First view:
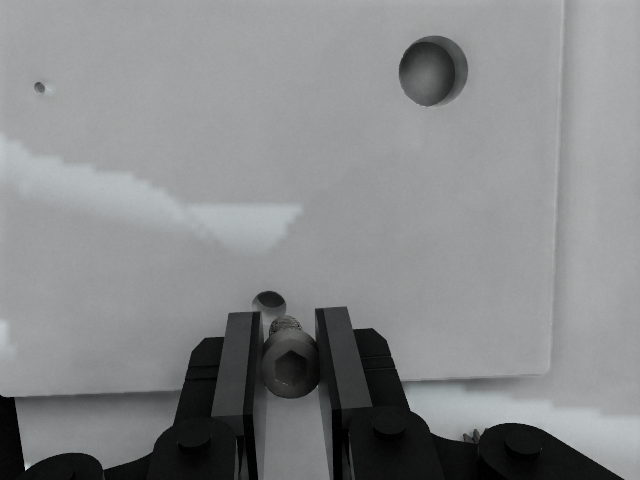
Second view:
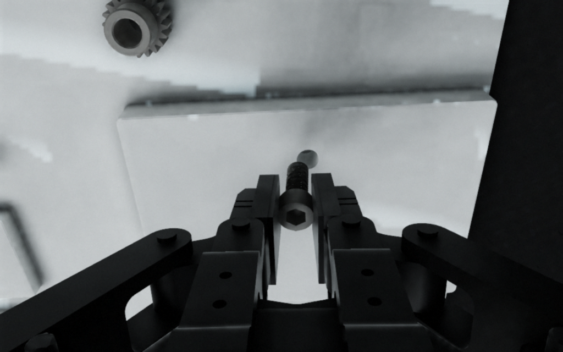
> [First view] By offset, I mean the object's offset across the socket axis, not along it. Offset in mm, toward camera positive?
-1.3 mm

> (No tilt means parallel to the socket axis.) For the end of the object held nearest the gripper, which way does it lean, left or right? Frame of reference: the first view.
right

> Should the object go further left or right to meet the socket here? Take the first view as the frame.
left

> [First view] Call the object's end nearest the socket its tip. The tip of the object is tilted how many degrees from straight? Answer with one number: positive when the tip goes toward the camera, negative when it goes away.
-6°

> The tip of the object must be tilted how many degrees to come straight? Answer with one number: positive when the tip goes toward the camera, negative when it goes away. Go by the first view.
+6°
